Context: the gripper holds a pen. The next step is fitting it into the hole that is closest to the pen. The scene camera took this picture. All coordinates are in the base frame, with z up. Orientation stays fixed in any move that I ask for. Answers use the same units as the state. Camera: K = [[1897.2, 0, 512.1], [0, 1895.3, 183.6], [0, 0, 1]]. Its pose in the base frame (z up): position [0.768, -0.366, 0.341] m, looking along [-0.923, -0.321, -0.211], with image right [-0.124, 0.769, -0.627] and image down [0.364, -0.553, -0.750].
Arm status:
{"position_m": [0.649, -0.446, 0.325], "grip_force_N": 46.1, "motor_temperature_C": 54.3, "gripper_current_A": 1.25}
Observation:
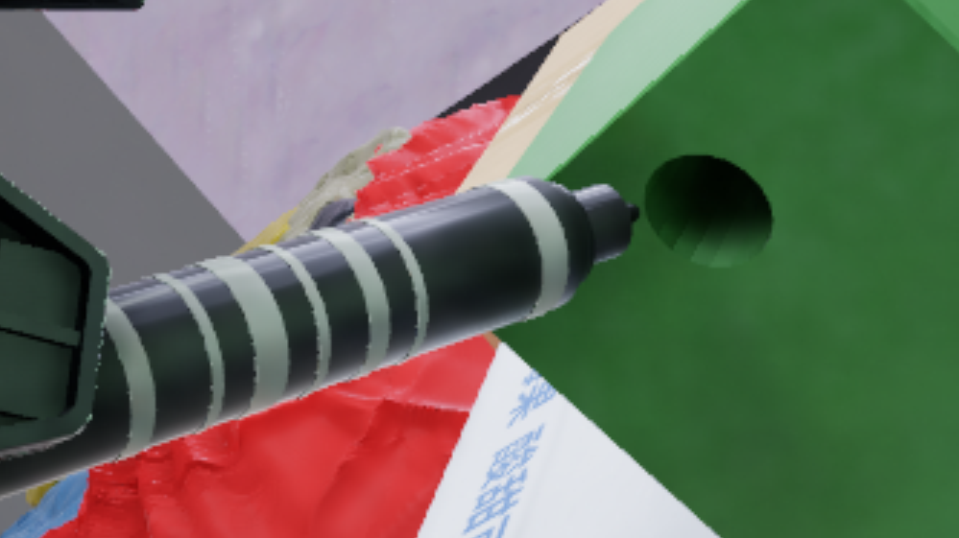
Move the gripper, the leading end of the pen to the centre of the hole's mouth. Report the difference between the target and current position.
[-0.009, 0.003, -0.007]
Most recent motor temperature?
54.3 C
